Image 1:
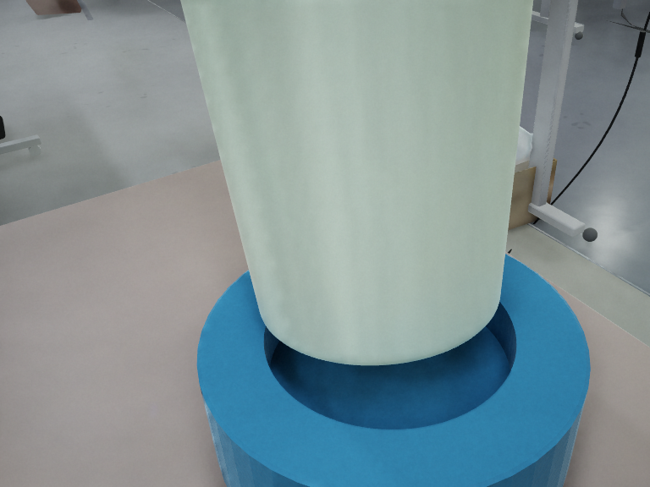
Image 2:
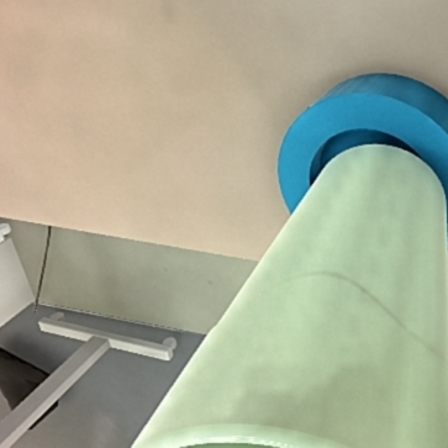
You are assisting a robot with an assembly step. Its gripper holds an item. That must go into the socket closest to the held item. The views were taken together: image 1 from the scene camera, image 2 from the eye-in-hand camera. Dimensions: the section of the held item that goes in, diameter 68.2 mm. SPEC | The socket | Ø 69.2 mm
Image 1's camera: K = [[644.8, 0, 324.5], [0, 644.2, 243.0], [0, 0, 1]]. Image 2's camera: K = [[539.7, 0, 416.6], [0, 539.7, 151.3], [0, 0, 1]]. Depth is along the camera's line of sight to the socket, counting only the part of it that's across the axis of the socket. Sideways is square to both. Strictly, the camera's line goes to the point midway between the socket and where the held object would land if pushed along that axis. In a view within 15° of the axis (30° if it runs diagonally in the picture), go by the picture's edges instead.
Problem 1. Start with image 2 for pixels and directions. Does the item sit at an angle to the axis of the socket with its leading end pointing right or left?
Left
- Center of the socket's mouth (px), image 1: (387,329)
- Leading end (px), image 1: (378,296)
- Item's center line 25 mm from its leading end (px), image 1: (371,216)
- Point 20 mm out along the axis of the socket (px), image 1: (387,272)
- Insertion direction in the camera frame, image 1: [0.06, 0.82, 0.56]
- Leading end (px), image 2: (380,201)
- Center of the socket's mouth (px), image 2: (371,190)
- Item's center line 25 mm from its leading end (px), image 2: (372,229)
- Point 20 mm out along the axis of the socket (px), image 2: (358,210)
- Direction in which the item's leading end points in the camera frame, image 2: [0.09, -0.46, 0.89]
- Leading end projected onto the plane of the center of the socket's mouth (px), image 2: (384,194)
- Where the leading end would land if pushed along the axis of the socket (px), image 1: (378,313)
